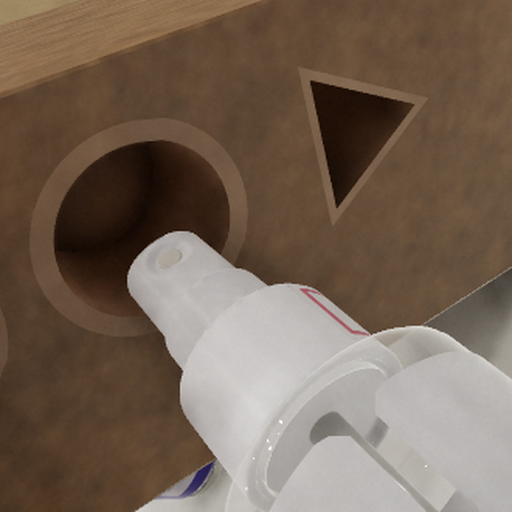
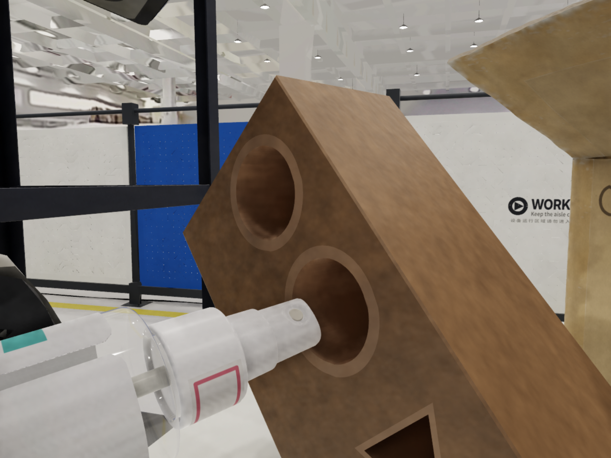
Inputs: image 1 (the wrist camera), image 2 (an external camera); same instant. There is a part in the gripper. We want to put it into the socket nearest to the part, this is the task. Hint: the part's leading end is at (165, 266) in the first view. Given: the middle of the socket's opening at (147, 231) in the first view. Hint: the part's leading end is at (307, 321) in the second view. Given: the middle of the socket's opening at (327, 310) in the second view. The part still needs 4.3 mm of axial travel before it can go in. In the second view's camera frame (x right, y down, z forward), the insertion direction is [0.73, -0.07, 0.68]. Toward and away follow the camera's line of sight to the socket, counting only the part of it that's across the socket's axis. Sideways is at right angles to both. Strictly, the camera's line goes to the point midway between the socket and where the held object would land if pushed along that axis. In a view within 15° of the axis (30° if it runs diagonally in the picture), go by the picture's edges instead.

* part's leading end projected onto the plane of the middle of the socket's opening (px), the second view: (317, 318)
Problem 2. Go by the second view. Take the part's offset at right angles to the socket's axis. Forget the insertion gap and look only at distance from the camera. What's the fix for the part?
Move it toward the camera.
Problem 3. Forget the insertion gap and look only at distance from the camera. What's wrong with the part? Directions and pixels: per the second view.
Too far from the camera.
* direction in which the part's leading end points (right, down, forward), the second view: [0.81, -0.21, 0.55]
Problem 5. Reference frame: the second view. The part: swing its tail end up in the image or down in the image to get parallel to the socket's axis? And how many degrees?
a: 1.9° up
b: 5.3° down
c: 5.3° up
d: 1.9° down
c
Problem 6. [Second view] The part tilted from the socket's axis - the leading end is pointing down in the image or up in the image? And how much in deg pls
5.3° up
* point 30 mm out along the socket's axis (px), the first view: (232, 297)
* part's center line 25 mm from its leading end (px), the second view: (232, 350)
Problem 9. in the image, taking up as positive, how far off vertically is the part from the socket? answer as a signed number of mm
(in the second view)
-1 mm
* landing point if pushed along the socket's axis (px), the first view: (155, 257)
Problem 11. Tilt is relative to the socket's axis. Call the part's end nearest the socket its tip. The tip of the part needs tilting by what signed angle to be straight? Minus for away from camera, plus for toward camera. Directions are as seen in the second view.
-10.4°
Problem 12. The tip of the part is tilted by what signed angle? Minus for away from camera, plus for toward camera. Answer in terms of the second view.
+10.4°
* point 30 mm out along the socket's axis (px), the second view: (244, 332)
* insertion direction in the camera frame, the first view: [-0.56, -0.31, 0.77]
